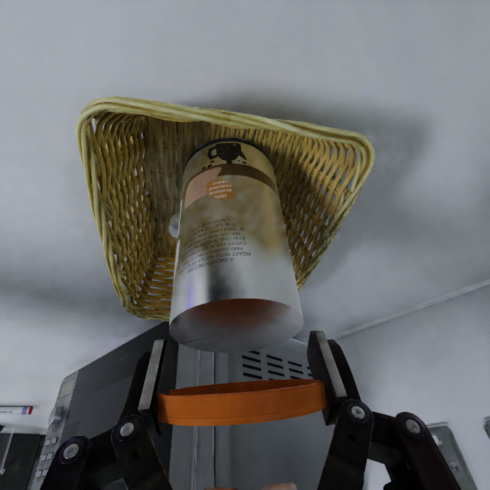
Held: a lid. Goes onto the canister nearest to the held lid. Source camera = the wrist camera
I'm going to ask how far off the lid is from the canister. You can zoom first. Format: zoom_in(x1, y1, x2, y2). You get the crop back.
zoom_in(100, 210, 380, 490)
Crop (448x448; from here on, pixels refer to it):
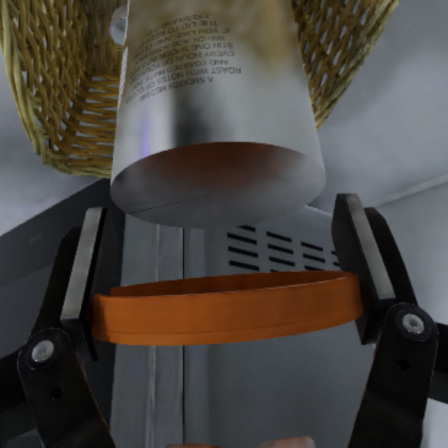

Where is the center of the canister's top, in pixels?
(219, 192)

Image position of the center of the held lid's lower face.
(226, 281)

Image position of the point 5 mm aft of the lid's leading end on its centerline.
(227, 300)

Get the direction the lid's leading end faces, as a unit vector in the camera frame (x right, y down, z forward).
[-0.07, -0.93, 0.37]

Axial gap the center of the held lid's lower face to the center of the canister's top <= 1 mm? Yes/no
No

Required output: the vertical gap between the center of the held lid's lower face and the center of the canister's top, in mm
29.0 mm

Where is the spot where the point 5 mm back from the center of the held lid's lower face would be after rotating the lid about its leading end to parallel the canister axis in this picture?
(227, 300)

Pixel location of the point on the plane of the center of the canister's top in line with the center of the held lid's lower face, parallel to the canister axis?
(221, 188)

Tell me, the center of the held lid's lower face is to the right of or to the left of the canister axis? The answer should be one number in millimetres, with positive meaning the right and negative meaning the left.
0.7

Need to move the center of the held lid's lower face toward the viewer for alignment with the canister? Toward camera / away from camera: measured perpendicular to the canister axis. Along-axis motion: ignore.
No

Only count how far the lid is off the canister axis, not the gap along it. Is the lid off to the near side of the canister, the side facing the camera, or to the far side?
near

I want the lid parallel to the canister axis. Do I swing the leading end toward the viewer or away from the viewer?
Away
